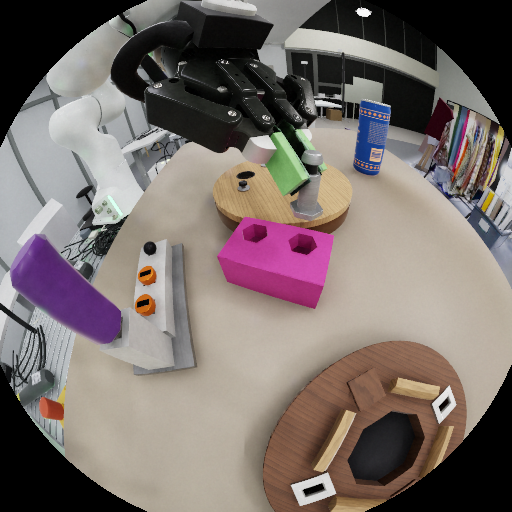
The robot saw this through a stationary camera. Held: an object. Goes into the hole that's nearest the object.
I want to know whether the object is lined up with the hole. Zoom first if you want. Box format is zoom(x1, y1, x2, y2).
zoom(210, 140, 350, 280)
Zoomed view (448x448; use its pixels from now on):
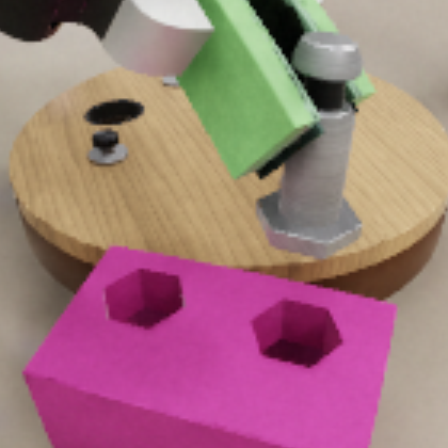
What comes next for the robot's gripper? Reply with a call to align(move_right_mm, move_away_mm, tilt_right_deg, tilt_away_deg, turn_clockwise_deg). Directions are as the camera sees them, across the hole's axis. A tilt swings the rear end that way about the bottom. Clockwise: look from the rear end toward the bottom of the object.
align(-0.1, 0.2, -3, -2, 0)
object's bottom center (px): (306, 230)
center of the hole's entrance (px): (296, 331)
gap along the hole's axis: 30 mm
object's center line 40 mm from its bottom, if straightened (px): (317, 41)
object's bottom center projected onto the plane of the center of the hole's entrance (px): (296, 332)
